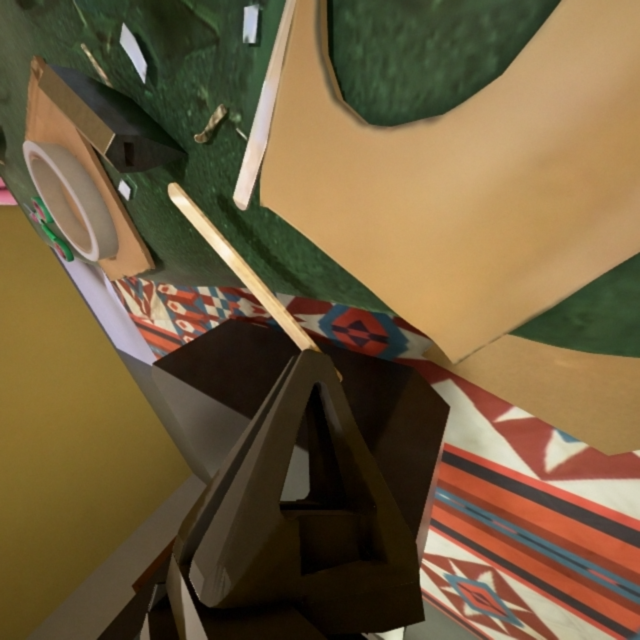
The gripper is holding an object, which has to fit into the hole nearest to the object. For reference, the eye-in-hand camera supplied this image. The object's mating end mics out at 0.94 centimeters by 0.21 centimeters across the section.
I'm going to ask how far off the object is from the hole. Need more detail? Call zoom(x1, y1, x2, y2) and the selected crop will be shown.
zoom(70, 50, 280, 260)
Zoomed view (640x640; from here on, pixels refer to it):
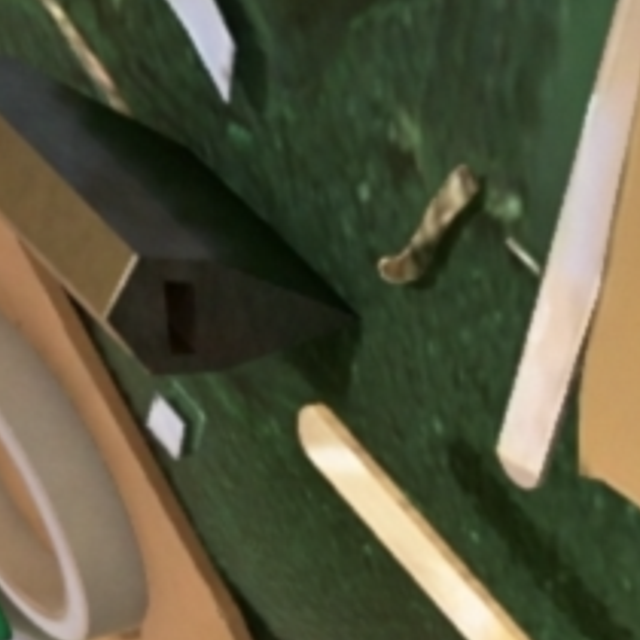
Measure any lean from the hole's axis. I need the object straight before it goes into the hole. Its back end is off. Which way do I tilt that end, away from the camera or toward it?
Toward the camera.
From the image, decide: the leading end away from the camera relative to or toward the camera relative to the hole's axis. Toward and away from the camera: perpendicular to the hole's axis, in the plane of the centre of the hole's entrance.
Toward
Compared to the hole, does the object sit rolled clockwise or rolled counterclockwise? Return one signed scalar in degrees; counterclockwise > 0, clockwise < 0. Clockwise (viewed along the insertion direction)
+2.4
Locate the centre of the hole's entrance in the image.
(182, 319)
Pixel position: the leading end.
(305, 417)
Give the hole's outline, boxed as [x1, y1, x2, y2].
[163, 281, 198, 355]
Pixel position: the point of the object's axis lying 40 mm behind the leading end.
(482, 624)
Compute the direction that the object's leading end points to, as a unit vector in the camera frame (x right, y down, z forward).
[-0.64, -0.76, -0.07]
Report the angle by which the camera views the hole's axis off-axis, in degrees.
40.6°
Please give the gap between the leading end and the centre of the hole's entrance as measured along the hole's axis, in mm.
31 mm
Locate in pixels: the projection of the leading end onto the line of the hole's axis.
(307, 448)
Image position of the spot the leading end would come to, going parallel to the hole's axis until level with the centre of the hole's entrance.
(175, 284)
